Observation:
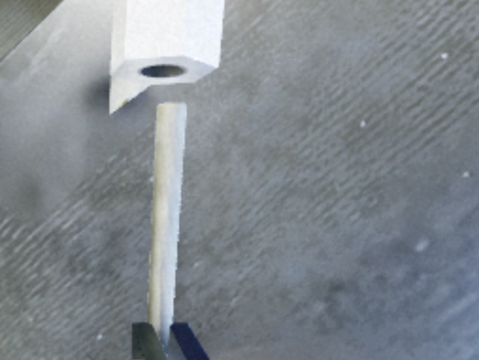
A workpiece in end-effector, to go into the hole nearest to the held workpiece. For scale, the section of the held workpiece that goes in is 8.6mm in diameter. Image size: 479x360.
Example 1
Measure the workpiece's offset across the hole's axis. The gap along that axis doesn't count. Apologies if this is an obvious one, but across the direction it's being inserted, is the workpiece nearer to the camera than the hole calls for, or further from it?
nearer
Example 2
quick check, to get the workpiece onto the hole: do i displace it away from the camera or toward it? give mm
away from the camera, 4.7 mm
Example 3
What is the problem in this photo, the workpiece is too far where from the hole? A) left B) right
B
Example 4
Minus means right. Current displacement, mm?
-3.5 mm
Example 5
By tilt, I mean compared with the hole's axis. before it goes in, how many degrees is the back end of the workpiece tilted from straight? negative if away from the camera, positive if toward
-9°
